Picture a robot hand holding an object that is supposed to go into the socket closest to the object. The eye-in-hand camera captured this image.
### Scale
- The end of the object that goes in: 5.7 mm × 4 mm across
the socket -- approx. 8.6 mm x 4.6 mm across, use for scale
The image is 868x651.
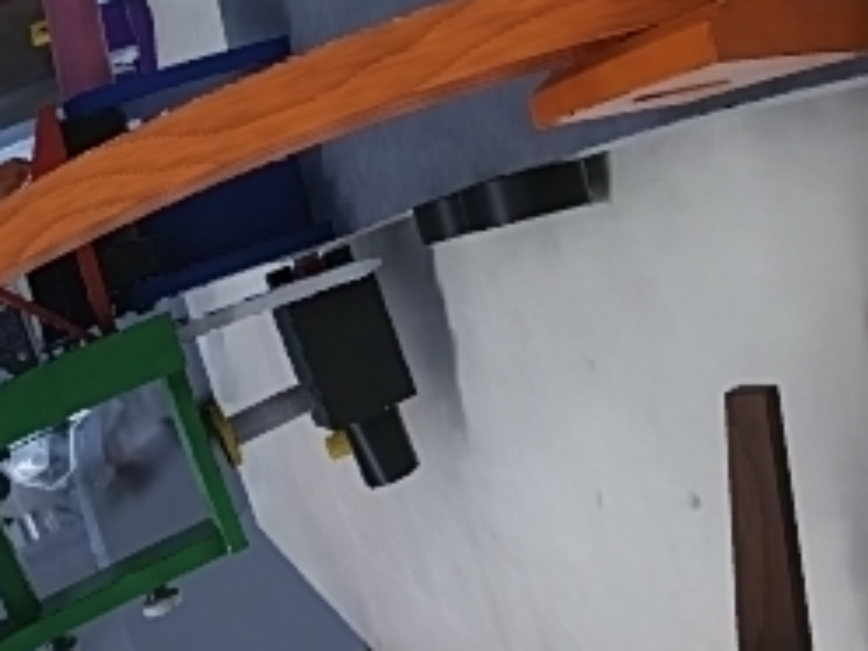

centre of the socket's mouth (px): (678,90)
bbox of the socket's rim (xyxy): [631, 78, 723, 101]
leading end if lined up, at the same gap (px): (746,392)
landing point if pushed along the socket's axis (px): (684,89)
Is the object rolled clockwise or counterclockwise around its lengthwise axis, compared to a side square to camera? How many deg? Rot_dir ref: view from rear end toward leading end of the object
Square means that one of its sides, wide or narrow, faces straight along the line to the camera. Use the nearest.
Unclear from this view: somewhere between 6° counterclockwise and 36° counterclockwise. A closer look or another angle would help.
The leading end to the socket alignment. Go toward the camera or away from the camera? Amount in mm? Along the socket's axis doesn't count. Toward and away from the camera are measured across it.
Hard to tell from this view: somewhere between 10.0 mm toward and 8.0 mm away. A closer look or another angle would help.
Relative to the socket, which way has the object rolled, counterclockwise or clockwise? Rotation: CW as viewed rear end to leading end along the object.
counterclockwise
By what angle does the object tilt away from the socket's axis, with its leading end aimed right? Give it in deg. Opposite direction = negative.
7
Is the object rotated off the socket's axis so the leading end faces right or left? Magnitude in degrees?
right, 7°
